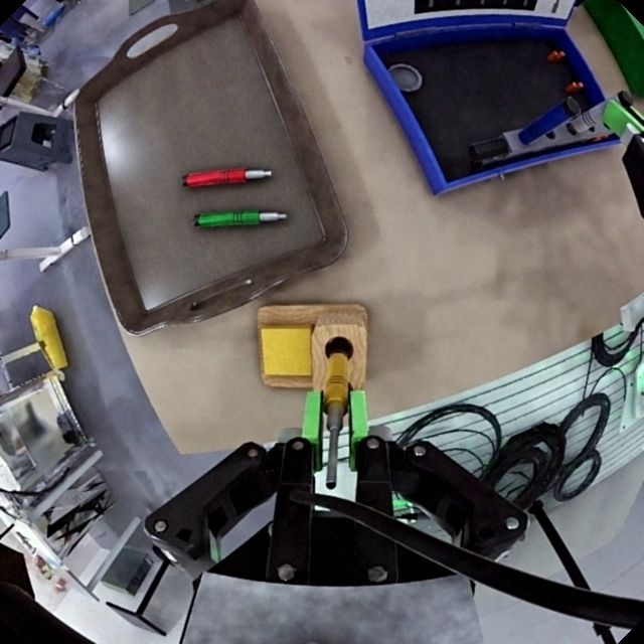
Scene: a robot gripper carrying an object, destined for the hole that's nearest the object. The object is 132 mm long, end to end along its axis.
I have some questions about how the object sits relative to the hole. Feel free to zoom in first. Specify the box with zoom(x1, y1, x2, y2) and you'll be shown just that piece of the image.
zoom(280, 300, 390, 410)
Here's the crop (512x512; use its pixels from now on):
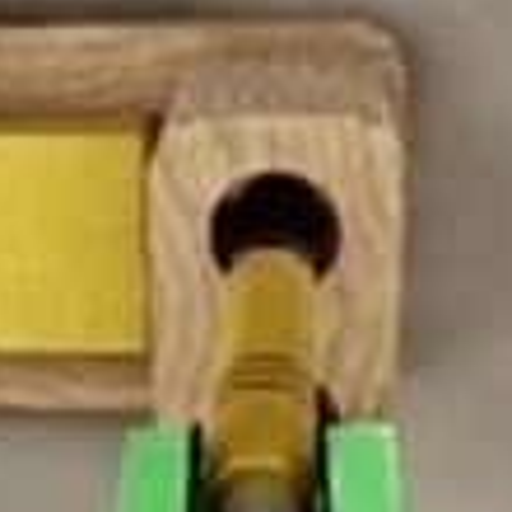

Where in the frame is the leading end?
(272, 269)

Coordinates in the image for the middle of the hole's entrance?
(274, 235)

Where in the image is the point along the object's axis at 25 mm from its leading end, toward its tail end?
(269, 332)

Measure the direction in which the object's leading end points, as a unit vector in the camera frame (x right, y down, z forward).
[0.07, -0.24, 0.97]

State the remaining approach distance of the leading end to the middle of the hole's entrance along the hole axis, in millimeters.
Hard to tell at this size: roughly 5 to 31 mm. A closer look would settle it.

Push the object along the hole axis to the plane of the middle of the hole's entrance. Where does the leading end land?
(276, 215)

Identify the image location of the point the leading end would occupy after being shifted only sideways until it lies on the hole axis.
(271, 291)

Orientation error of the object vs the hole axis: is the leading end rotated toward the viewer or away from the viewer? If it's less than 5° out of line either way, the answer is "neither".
neither

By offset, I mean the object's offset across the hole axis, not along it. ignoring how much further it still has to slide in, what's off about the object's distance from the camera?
it's too close

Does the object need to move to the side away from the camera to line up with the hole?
Yes
